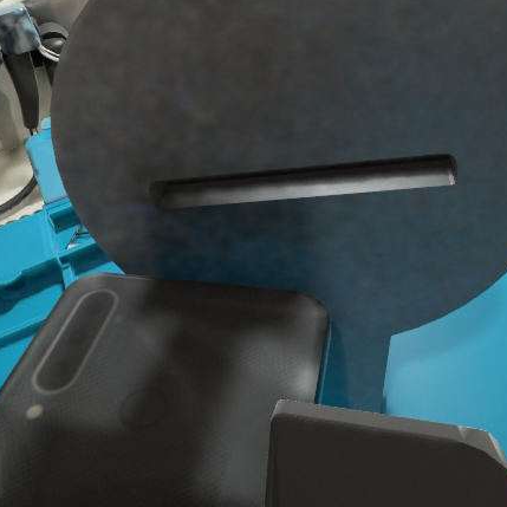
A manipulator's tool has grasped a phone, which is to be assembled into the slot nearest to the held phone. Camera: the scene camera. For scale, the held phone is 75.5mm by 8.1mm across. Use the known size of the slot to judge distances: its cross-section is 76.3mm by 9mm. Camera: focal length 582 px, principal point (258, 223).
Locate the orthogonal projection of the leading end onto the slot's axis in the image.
(293, 194)
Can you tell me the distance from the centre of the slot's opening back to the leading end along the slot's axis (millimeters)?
4.5 mm
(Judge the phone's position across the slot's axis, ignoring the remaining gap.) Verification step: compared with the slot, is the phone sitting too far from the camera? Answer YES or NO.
YES
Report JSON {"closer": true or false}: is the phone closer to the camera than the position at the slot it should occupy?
{"closer": false}
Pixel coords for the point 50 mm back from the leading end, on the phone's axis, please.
(135, 449)
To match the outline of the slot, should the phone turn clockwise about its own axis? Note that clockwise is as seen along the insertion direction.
No
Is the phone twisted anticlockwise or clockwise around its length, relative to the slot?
Clockwise
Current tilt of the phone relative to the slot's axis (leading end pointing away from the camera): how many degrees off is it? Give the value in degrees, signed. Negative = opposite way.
-1.1
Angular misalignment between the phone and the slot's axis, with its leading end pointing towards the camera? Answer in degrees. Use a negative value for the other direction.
+1.1
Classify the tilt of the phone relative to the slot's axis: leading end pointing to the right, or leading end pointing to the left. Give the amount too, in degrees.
Right, 4.6 degrees
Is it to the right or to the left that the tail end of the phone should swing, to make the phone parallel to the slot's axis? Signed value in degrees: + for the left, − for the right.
-4.6
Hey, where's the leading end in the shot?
(201, 287)
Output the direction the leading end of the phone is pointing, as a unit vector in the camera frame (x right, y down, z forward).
[0.21, -0.62, 0.76]
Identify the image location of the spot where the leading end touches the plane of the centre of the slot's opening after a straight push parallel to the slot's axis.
(204, 276)
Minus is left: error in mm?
-17.8 mm
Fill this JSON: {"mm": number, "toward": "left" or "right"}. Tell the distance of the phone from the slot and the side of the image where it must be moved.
{"mm": 17.8, "toward": "right"}
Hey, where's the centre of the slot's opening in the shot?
(294, 183)
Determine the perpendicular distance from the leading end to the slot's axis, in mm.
42.8 mm
